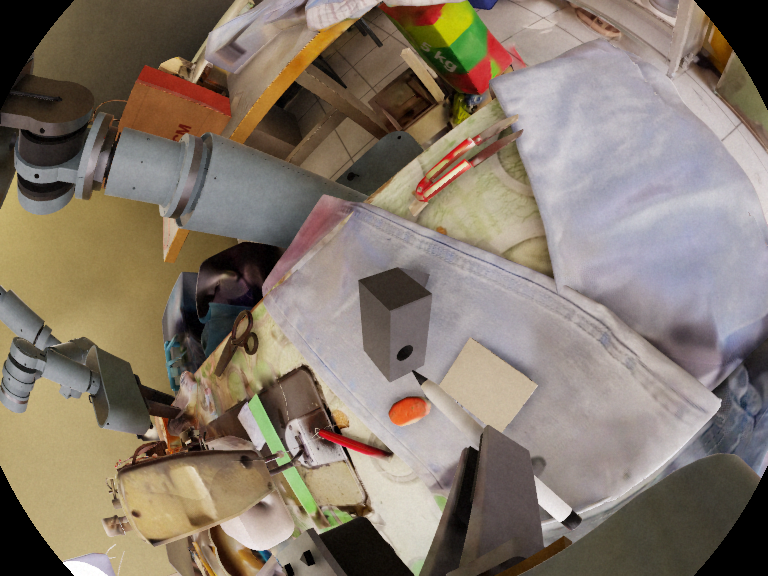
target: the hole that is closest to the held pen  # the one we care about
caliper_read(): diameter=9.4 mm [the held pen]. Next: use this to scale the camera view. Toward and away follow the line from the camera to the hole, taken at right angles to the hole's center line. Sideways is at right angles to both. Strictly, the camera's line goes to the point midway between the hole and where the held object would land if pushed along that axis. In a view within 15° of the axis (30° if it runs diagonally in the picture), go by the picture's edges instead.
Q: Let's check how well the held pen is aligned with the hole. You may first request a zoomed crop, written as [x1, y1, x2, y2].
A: [340, 310, 440, 410]
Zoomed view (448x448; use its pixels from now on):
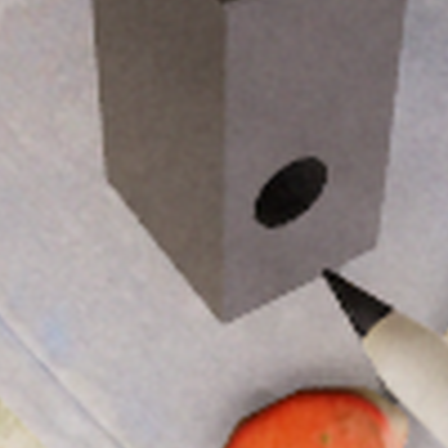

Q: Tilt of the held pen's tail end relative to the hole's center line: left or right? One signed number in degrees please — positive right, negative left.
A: 2

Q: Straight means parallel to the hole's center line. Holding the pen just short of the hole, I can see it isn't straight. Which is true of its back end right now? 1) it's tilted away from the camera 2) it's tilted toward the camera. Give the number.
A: 1

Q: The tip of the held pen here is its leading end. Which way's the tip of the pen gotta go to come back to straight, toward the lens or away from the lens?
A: Away

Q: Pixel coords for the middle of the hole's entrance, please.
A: (291, 193)

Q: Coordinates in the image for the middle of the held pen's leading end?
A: (322, 268)

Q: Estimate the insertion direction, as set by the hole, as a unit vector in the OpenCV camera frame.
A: [-0.52, -0.47, 0.71]

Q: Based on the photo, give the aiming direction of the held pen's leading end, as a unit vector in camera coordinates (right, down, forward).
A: [-0.61, -0.54, 0.58]

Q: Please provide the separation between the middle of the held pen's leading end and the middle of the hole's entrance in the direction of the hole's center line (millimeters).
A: 12.7 mm

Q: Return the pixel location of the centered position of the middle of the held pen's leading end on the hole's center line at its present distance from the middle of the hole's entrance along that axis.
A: (344, 250)

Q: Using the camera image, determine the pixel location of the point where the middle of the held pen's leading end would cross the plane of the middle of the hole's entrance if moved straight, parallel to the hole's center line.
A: (269, 210)
